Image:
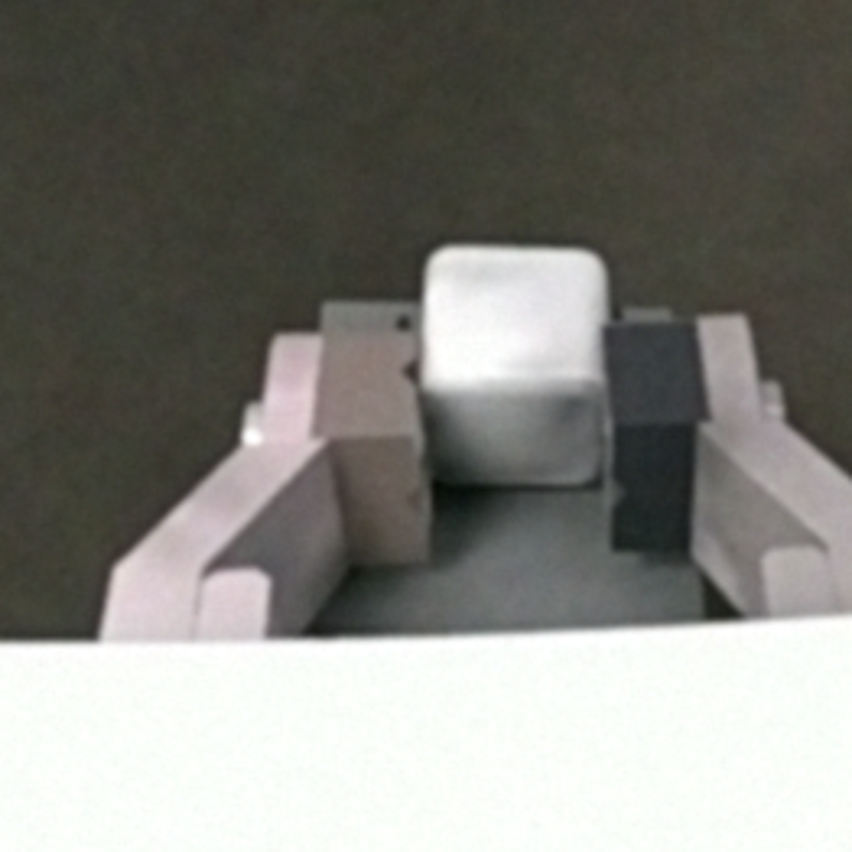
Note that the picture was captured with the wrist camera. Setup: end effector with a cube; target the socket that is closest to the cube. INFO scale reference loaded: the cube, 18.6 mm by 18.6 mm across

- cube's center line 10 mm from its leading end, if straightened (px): (513, 351)
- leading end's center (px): (510, 420)
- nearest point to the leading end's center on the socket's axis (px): (528, 393)
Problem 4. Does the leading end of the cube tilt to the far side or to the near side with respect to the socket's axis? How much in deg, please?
10 degrees to the far side
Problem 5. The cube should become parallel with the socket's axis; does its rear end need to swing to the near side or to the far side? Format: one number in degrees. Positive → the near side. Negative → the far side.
-10
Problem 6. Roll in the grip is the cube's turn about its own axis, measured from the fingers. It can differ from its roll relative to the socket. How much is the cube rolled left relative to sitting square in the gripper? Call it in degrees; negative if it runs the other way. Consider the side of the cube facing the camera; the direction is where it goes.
1
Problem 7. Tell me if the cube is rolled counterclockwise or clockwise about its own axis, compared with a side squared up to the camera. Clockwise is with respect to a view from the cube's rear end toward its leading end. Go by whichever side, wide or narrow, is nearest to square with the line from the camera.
counterclockwise
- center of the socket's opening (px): (527, 414)
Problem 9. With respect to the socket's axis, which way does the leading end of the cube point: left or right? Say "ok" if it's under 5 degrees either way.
ok
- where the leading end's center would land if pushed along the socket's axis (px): (509, 441)
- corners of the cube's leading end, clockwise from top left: (431, 352), (590, 356), (595, 491), (425, 488)
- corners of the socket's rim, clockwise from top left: (424, 342), (626, 346), (639, 492), (417, 488)
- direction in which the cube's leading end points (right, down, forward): [-0.05, 0.66, 0.75]
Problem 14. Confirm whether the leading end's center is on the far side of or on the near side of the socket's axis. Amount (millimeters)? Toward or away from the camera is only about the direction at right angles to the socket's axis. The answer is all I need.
4.4 mm to the near side
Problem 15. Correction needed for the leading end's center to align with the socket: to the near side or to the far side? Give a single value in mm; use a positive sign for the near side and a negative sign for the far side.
-4.4
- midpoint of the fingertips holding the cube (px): (512, 371)
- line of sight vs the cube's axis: 37 degrees
